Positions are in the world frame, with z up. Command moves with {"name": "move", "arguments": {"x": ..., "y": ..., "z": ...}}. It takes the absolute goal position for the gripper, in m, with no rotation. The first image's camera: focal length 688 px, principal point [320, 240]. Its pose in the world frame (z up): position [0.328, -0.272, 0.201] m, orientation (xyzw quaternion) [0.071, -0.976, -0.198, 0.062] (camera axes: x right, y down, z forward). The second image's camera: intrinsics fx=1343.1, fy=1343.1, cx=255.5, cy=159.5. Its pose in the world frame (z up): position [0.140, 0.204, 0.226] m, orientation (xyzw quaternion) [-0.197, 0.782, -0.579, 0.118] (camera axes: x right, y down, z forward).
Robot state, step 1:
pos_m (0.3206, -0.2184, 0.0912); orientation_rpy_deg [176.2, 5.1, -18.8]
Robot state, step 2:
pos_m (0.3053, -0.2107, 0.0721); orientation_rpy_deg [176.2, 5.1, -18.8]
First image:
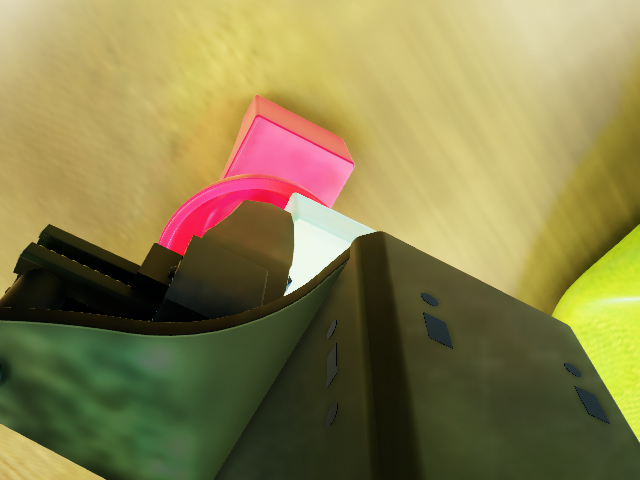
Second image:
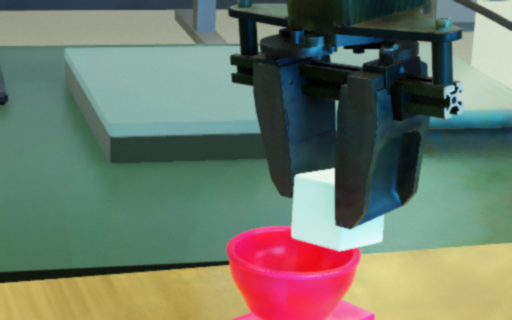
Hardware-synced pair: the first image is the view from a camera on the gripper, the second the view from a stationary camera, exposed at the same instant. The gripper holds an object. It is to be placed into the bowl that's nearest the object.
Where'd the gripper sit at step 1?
(0.3206, -0.2184, 0.0912)
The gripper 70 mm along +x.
{"name": "move", "arguments": {"x": 0.3753, "y": -0.2107, "z": 0.0721}}
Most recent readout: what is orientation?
[176.2, 5.1, -18.8]
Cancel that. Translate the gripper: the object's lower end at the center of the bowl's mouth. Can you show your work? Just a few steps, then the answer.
Now at (0.3053, -0.2107, 0.0721)
Move by (0.0129, 0.0077, -0.0034)
x: 0.3053 + 0.0129 = 0.3182
y: -0.2107 + 0.0077 = -0.2030
z: 0.0721 - 0.0034 = 0.0687
Answer: {"name": "move", "arguments": {"x": 0.3182, "y": -0.2030, "z": 0.0687}}
